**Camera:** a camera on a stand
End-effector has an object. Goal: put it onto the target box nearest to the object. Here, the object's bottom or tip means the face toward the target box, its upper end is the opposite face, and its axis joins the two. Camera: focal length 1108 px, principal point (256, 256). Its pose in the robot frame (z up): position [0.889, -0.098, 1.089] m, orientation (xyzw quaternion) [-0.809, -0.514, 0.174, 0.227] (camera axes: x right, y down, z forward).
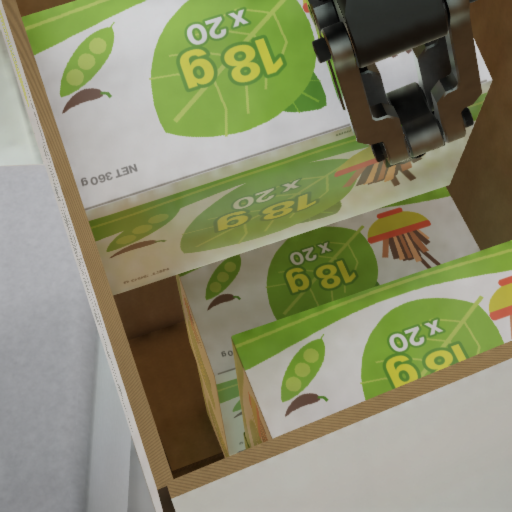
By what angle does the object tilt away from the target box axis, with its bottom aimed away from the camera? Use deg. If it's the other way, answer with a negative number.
15.4
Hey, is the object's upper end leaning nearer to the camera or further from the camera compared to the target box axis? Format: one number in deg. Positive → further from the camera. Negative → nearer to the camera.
-15.4
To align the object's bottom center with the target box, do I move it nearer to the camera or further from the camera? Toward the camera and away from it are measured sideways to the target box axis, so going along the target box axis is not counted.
further
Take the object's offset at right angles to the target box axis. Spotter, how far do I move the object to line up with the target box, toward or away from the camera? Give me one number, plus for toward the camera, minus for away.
-8.7 mm
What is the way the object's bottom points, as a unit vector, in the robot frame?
[-0.26, 0.08, -0.96]
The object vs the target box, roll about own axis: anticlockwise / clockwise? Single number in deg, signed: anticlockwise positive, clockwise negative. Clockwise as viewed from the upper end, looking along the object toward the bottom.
-0.2
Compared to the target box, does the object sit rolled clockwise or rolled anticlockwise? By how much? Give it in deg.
0.2° clockwise
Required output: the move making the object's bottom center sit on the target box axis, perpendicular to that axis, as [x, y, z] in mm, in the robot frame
[5.2, 33.1, 0.0]
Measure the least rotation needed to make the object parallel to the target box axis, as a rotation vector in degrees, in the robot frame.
[-5, -15, 0]
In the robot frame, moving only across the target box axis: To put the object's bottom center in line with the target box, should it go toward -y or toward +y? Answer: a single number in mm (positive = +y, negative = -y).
33.1
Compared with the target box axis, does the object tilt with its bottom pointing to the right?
no
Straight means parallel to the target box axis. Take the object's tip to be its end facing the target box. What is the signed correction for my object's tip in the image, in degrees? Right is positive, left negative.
1.7°
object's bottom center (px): (253, 160)
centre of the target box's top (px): (332, 266)
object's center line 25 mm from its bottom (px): (252, 134)
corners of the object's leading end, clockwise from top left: (61, 135), (385, 33), (450, 185), (112, 297)
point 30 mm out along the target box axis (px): (332, 230)
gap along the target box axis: 94.5 mm
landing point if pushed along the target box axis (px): (263, 284)
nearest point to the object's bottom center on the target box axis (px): (333, 140)
